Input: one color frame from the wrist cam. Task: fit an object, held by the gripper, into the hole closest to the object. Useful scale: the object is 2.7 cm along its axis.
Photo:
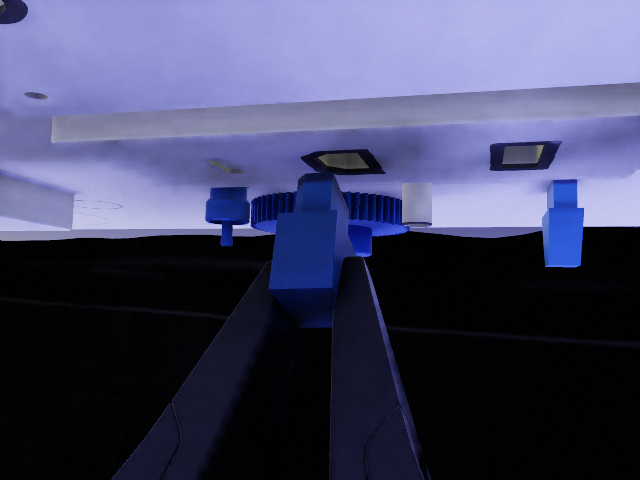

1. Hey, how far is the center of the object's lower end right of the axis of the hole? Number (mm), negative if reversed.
-4

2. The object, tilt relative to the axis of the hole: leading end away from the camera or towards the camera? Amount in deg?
Away, 21.6°

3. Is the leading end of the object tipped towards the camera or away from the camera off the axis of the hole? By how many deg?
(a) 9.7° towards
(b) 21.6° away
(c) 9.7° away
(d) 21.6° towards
b

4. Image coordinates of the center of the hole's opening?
(342, 163)

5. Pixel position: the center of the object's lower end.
(323, 193)

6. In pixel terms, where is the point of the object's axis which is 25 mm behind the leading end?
(314, 301)

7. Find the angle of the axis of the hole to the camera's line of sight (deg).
77.3°

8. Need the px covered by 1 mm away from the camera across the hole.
1.0

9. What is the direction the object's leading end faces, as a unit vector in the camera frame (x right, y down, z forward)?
[0.07, -0.89, 0.46]

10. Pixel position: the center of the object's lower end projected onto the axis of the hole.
(342, 194)

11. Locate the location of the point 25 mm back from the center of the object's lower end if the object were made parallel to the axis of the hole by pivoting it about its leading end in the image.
(320, 310)

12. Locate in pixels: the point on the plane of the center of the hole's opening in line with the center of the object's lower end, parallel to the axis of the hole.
(324, 163)

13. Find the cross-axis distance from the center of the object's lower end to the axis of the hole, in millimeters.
4 mm
